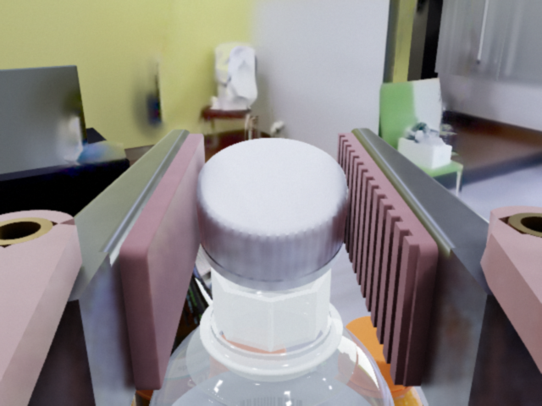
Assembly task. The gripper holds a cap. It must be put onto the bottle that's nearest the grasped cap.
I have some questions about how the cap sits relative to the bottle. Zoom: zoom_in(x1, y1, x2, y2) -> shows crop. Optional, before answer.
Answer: zoom_in(110, 100, 320, 310)
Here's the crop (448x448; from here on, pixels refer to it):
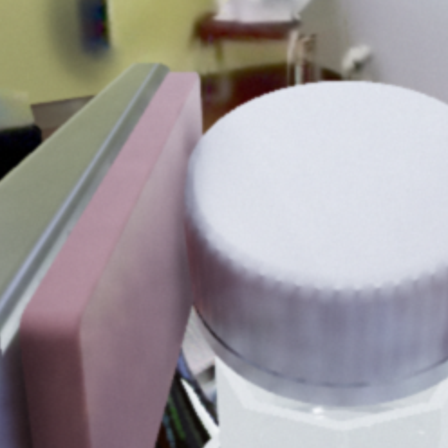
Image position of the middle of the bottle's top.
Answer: (343, 358)
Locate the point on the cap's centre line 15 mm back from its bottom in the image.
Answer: (345, 169)
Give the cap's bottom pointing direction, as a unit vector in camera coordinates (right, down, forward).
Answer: [0.00, 0.73, 0.68]
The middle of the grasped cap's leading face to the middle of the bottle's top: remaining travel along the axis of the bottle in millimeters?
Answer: 6.0 mm
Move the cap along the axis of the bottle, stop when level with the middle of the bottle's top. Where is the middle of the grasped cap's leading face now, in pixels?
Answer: (345, 337)
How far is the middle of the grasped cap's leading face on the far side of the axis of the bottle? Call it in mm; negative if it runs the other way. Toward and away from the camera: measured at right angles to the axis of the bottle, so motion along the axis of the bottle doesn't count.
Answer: 4.2
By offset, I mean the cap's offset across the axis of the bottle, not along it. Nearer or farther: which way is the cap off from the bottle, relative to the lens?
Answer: Farther
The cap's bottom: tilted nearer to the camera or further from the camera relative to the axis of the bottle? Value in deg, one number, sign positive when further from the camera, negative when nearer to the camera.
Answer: 20
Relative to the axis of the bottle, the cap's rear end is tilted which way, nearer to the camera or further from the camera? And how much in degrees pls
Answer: nearer, 20°
